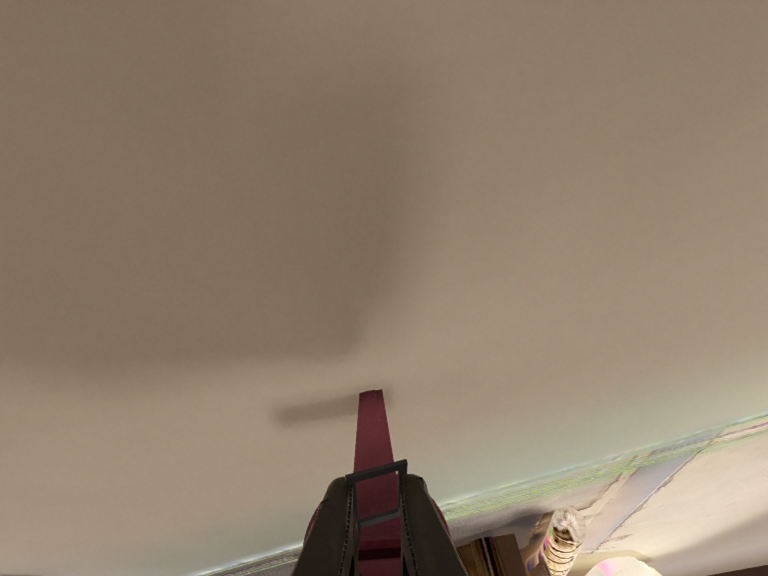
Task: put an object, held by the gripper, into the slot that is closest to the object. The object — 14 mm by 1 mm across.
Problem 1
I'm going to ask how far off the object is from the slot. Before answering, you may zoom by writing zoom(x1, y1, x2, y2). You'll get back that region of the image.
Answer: zoom(290, 406, 460, 576)
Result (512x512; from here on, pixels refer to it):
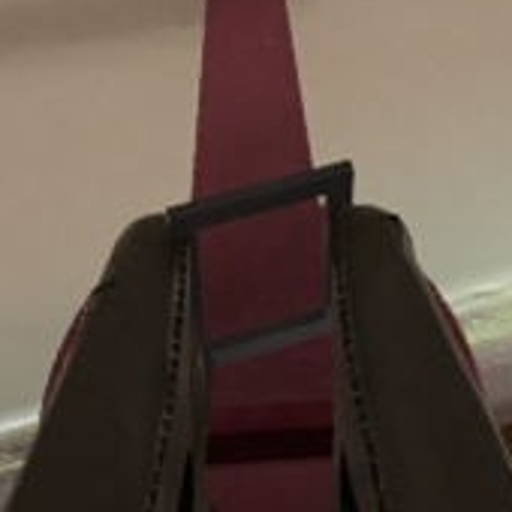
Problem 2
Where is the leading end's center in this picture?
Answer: (265, 345)
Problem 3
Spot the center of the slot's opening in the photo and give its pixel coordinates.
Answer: (264, 432)
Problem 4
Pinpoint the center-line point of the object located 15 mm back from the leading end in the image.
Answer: (262, 224)
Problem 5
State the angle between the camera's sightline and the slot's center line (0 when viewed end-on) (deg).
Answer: 10 degrees
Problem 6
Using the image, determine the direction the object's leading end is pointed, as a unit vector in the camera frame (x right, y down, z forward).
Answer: [0.01, 0.88, 0.47]
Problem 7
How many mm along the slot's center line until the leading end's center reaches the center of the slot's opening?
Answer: Can't tell exactly from nearly end-on: roughly 13 to 27 mm. A side view would settle it.
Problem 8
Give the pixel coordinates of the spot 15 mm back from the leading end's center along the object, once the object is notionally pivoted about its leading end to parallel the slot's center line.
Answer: (265, 289)
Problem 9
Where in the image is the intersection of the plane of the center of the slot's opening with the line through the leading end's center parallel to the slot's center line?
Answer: (266, 408)
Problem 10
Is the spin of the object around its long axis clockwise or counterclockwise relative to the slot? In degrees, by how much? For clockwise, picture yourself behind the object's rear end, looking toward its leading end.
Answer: counterclockwise, 13 degrees
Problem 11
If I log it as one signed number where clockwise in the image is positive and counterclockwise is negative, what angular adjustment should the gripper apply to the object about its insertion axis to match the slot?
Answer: 13°
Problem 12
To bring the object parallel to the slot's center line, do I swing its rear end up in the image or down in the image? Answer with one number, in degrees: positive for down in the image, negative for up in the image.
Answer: 18
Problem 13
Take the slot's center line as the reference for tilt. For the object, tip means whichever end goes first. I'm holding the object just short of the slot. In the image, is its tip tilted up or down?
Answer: Down
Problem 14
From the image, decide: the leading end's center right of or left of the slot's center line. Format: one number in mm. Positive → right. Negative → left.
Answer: 0.1
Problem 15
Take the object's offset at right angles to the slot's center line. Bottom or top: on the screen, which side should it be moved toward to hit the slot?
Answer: bottom
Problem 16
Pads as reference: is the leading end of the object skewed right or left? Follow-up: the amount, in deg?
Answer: 0 degrees
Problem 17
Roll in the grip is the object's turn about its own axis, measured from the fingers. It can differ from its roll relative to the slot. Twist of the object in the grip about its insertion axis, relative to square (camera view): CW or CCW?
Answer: CCW
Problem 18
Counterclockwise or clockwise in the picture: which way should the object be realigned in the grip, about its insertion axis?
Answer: clockwise
